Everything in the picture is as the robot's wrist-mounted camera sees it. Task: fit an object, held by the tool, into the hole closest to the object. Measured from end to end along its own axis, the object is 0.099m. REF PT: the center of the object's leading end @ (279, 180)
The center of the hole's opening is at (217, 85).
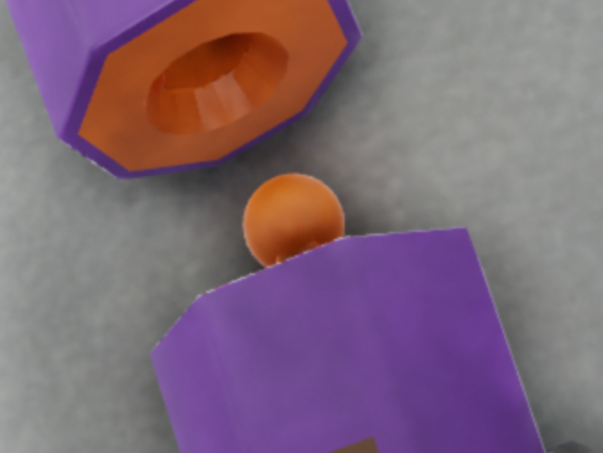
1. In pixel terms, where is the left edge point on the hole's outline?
(150, 119)

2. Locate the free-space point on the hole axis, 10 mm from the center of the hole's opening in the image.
(253, 159)

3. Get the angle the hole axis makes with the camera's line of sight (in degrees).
60°

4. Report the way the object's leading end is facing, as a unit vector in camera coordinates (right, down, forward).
[-0.30, -0.92, 0.26]

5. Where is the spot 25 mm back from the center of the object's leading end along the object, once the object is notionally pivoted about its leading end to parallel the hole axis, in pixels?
(380, 383)

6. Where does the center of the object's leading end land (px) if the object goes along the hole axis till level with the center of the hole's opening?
(232, 86)

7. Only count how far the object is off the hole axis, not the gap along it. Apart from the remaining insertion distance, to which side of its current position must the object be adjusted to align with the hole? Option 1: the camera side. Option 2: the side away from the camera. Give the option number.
1

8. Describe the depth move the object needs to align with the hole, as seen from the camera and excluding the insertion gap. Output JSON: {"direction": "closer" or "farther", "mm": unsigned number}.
{"direction": "closer", "mm": 1.7}

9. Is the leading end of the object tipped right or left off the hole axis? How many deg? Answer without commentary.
right, 8°

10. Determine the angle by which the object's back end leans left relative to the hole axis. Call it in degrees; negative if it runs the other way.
8
